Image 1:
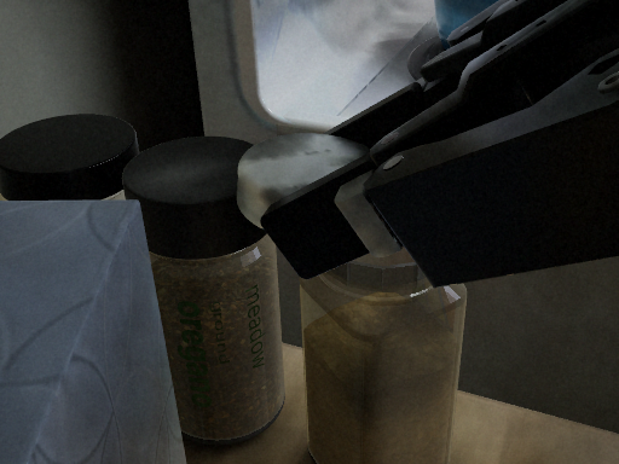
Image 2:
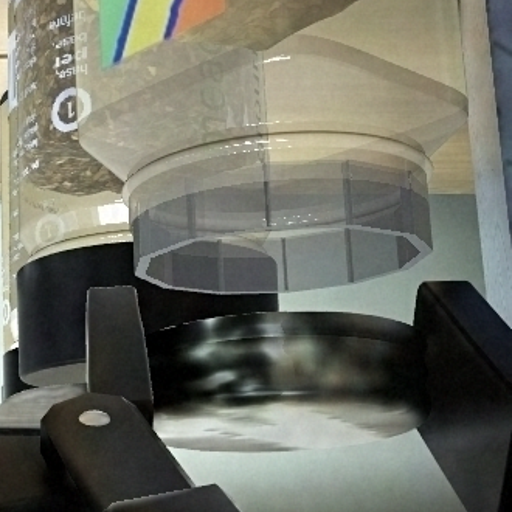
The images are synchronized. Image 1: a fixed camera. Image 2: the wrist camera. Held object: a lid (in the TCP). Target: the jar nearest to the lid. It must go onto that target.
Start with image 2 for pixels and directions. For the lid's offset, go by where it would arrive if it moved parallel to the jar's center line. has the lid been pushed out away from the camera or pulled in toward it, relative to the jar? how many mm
pushed out away from the camera, 20.9 mm

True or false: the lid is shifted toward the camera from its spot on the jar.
False

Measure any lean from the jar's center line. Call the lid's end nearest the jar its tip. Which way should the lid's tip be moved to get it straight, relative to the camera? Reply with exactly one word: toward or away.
toward

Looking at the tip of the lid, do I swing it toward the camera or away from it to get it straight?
Toward

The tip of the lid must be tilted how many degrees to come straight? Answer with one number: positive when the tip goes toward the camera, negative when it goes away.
+5°

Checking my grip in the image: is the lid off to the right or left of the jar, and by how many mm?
Left, 1.7 mm

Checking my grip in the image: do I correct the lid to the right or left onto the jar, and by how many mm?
Right, 1.7 mm
